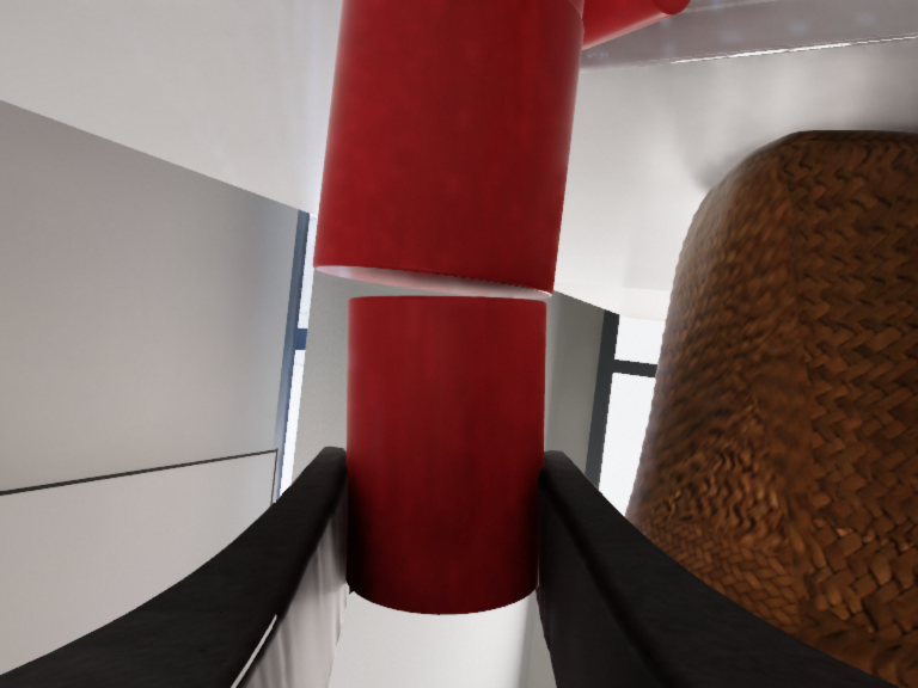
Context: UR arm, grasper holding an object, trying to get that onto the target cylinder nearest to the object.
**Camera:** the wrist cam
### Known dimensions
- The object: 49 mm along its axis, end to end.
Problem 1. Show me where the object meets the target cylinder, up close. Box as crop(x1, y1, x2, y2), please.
crop(250, 120, 720, 590)
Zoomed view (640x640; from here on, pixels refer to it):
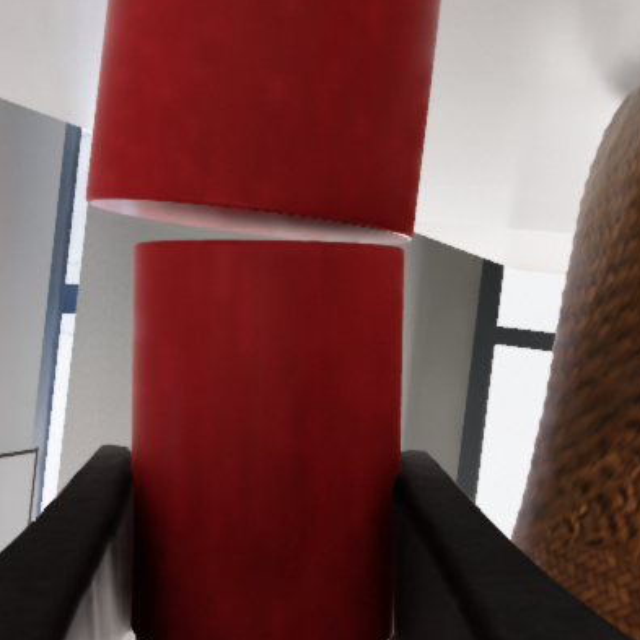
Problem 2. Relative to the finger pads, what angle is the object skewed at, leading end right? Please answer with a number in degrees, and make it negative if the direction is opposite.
0
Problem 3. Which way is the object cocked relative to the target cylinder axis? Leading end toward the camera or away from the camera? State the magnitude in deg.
0 degrees
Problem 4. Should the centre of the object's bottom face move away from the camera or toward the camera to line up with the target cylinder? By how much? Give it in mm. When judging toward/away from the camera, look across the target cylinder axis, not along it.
Hard to tell from this view: somewhere between 5.0 mm away and 18.0 mm away. A closer look or another angle would help.
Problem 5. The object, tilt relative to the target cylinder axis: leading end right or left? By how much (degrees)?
6 degrees left
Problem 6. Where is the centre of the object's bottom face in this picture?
(269, 245)
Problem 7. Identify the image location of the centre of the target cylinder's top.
(250, 223)
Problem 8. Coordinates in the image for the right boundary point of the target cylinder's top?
(411, 243)
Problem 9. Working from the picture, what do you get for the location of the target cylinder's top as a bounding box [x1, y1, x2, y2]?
[84, 198, 412, 244]
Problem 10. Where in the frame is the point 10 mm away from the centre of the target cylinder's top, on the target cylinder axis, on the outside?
(241, 295)
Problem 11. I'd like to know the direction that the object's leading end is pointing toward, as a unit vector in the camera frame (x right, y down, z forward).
[0.02, -1.00, -0.03]
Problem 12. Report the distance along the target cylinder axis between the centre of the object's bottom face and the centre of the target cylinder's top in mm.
3.1 mm
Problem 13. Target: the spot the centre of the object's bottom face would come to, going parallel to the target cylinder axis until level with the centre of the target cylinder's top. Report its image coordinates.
(271, 222)
